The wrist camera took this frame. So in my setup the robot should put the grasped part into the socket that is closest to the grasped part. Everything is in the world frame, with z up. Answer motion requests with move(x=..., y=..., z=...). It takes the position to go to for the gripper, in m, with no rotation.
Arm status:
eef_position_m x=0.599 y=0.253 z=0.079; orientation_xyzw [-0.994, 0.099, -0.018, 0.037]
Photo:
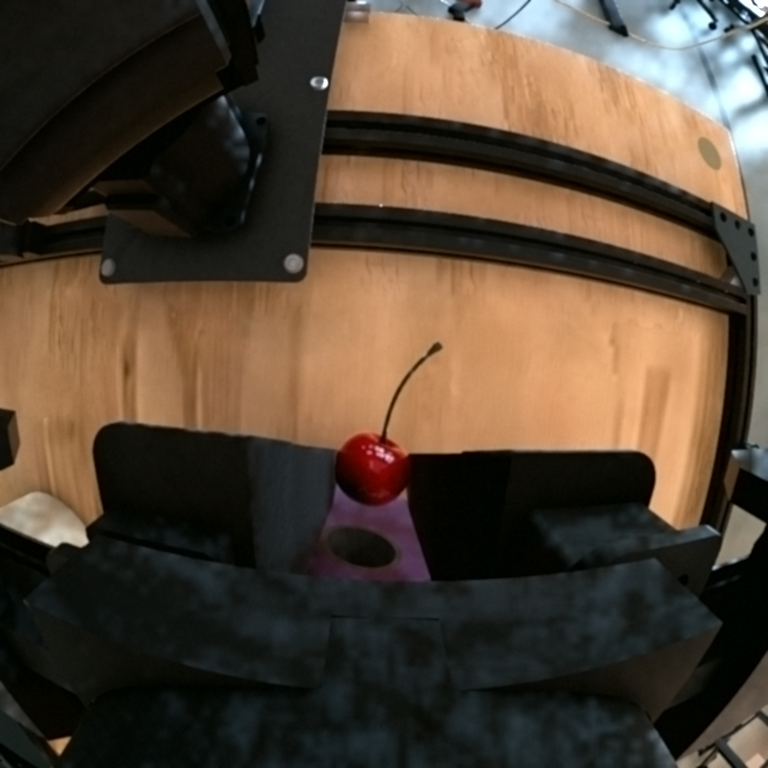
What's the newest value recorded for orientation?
[-0.994, 0.099, -0.018, 0.037]
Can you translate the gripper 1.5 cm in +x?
move(x=0.614, y=0.253, z=0.079)
